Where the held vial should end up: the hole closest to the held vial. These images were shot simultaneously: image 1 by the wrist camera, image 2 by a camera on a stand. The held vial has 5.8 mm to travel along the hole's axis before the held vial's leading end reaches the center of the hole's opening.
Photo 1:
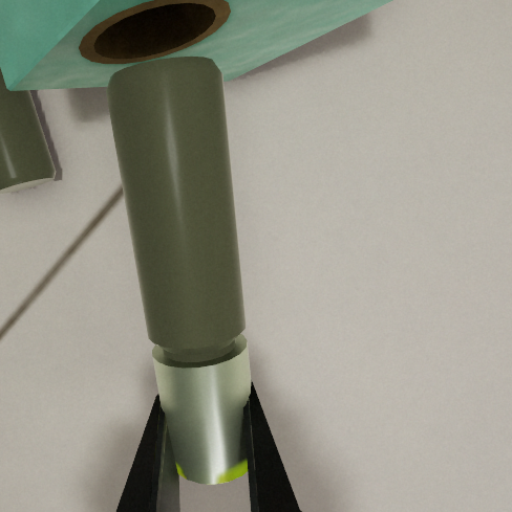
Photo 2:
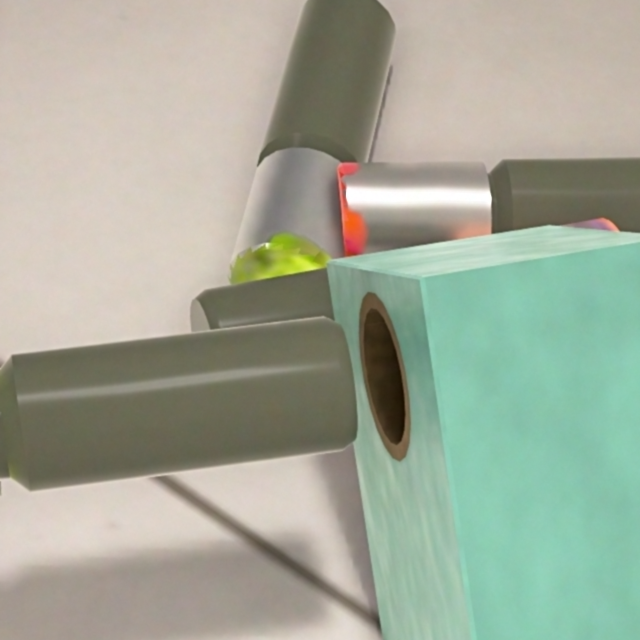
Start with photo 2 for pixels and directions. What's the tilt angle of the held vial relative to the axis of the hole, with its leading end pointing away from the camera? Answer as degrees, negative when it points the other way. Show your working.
If it were straight, the held vial would be seen about 77° from end-on
It's seen about 83° from end-on
Its tail end leans 83 - 77 = 6° further from the camera, so its leading end points nearer to the camera
Answer: -6
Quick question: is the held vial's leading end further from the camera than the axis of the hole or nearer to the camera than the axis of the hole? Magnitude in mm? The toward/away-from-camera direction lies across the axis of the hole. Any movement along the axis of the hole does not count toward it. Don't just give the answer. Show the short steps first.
Photo 2: leading end at (346, 381), hole at (384, 376)
Photo 1: leading end at (162, 71), hole at (154, 34)
Let g be the gap along the axis, d the offset away from photo 2's camera, and s the offset downward in photo 2
s ≈ -0.2 mm
In photo 2 it looks 5.5 mm out along the axis: 0.97 g + 0.25 d = 5.5
In photo 1 it looks -0.1 mm across the axis (right is positive): -0.57 d + 0.82 s = -0.1
Solving: g = 5.7 mm, d = -0.1 mm
Answer: 0.1 mm nearer
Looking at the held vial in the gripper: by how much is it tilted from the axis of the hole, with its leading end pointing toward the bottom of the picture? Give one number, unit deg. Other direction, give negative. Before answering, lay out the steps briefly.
Leading end at (346, 381)
30 mm back along its center line: (140, 408)
If it were straight, that would be at (144, 417)
The difference has a component of 9.7 px toward the top of the picture
At about 6.97 px/mm, that's 9.7 / 6.97 = 1.4 mm
Its tail end leans asin(1.4 / 30) = 3° that way, so its leading end points toward the bottom of the picture
Answer: 3
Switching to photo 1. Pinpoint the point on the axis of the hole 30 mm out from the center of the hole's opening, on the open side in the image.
(194, 213)
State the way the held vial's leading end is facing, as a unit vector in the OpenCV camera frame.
[-0.14, -0.94, -0.30]
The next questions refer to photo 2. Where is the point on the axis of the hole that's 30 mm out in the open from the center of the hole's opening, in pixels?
(184, 412)
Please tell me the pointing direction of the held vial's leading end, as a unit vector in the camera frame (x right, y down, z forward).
[0.96, -0.14, 0.25]
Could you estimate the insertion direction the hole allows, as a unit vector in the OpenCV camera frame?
[0.92, -0.18, 0.34]
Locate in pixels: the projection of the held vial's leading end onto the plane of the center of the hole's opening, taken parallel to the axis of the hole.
(384, 375)
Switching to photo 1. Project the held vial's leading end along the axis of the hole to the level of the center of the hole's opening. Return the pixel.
(153, 34)
